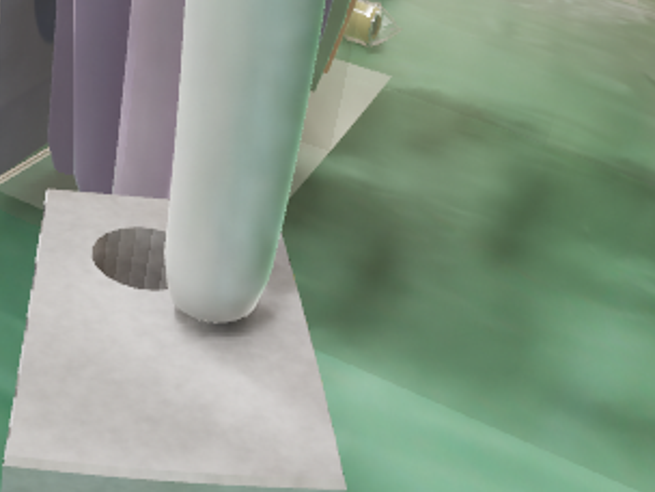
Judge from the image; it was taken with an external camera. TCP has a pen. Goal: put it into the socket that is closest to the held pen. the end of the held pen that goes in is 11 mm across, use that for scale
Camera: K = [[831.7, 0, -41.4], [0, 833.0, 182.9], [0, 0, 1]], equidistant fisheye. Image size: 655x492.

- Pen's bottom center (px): (210,303)
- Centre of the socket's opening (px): (146,257)
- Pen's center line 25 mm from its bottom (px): (246,75)
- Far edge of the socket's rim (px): (153,228)
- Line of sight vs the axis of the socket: 56 degrees
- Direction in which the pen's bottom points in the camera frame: [0.03, 0.85, 0.52]
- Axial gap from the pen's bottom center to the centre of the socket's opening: 1 mm
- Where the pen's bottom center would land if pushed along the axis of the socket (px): (208,314)
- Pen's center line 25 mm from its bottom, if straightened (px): (255,72)
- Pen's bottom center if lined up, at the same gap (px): (147,246)

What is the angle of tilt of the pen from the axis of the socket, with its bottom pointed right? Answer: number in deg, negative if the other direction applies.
2

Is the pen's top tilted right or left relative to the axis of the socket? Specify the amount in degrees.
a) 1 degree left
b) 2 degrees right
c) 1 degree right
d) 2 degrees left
d

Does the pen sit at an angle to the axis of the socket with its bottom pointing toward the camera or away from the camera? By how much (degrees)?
Away, 2 degrees

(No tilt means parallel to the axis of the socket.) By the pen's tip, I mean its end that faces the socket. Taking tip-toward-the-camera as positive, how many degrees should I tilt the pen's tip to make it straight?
2 degrees

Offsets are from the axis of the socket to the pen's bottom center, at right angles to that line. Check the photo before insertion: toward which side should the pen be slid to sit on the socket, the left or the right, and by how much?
The left, 8 mm

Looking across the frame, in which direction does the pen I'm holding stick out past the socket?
To the right.

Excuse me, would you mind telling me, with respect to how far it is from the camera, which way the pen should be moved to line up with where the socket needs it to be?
Farther from the camera

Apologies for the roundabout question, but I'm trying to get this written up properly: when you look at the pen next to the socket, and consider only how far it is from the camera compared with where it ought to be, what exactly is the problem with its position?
It's too close to the camera
